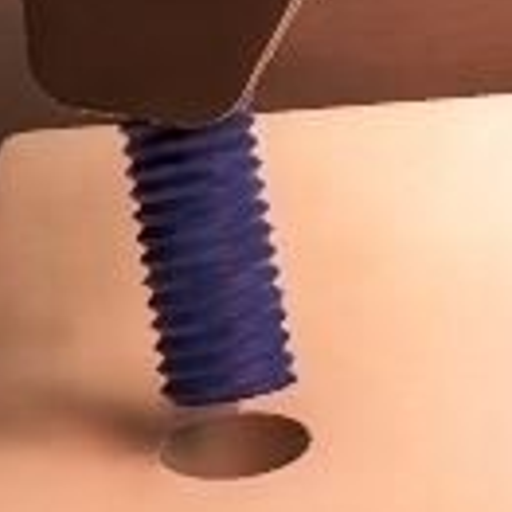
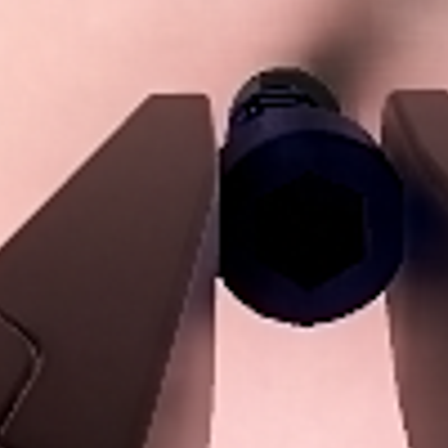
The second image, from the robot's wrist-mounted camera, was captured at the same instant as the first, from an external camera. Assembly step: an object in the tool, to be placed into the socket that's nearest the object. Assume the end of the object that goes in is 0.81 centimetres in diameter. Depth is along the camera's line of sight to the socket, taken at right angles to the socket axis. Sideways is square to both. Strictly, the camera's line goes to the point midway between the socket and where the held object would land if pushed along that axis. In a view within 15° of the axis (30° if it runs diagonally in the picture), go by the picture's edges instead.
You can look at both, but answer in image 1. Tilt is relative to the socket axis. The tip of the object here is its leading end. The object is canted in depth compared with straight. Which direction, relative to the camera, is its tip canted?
Toward the camera
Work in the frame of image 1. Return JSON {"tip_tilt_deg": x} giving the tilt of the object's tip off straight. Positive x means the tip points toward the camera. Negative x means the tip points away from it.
{"tip_tilt_deg": 13}
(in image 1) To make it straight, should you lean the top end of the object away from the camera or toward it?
toward
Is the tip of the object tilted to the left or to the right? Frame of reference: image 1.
The tip is tilted to the right.
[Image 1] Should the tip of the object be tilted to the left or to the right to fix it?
The tip should be tilted to the left.
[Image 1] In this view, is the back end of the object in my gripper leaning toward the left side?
Yes
